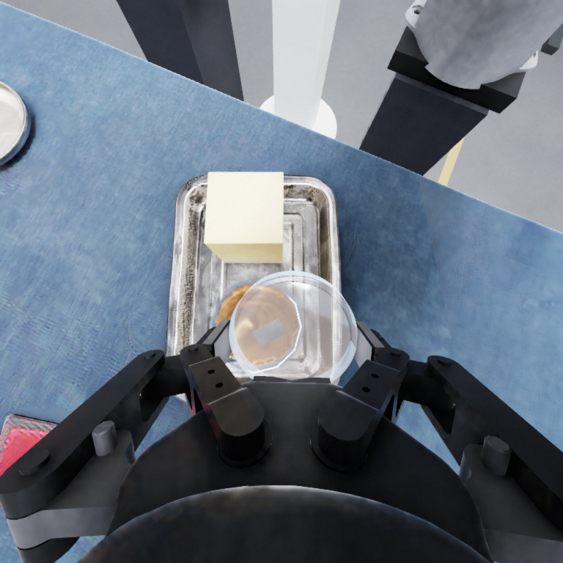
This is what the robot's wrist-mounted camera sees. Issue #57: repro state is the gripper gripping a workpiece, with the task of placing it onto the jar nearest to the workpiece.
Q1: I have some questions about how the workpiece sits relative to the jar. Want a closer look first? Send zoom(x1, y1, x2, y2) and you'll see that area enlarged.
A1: zoom(210, 190, 470, 450)
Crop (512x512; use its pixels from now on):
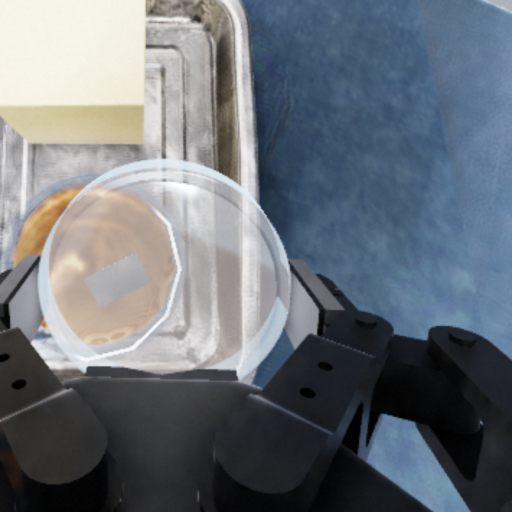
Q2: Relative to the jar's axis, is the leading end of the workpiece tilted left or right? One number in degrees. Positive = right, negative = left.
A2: 5
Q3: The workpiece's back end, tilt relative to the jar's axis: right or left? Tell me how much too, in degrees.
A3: 5° left
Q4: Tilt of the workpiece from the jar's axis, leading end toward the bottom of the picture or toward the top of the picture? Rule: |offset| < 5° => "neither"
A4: Up
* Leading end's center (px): [162, 273]
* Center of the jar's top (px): [91, 266]
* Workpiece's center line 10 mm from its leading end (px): [162, 286]
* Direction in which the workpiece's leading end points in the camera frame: [0.06, -0.21, 0.97]
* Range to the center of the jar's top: 17.9 cm
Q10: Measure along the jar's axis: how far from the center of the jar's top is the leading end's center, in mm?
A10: Hard to tell when looking along the axis: probably 19 to 38 mm. A look from the side would help.
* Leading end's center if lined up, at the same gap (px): [83, 271]
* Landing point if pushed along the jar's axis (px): [158, 268]
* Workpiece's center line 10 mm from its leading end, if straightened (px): [164, 275]
